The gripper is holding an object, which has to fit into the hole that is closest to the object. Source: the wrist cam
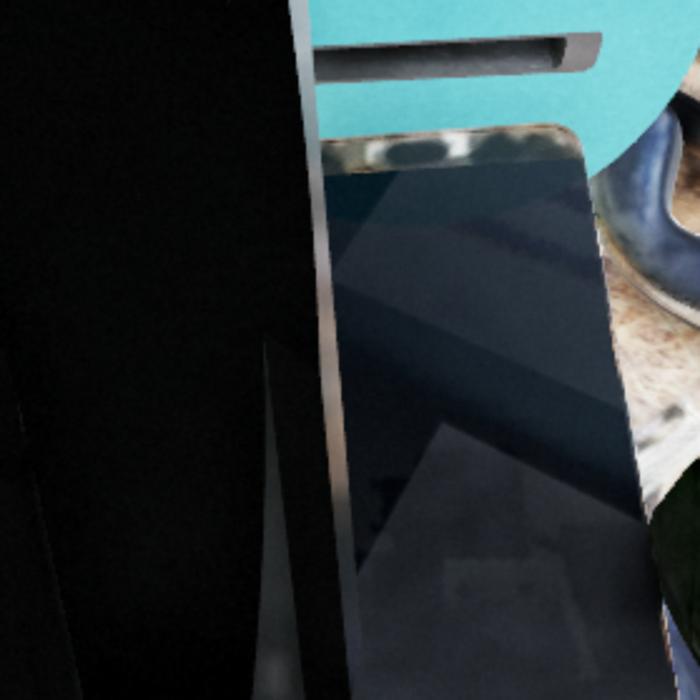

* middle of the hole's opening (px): (412, 61)
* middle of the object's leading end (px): (420, 141)
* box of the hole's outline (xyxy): [264, 38, 566, 82]
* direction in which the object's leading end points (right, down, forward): [0.01, -0.89, 0.45]
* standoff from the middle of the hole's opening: 21.5 mm
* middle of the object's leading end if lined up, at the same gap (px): (413, 124)
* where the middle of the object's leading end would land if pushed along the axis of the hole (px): (419, 78)
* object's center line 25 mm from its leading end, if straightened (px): (421, 225)

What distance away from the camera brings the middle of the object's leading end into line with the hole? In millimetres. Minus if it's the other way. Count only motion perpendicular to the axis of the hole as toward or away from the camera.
-5.1

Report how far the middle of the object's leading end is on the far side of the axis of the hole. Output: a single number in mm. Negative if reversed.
5.1

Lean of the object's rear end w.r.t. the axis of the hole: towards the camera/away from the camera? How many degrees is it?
1 degree away

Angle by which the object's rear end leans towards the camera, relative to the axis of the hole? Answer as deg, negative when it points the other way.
-1

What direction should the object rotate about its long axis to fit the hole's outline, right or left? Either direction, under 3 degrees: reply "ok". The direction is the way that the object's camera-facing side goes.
ok

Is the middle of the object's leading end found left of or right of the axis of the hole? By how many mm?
1.7 mm right

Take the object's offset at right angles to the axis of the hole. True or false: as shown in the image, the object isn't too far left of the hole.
True
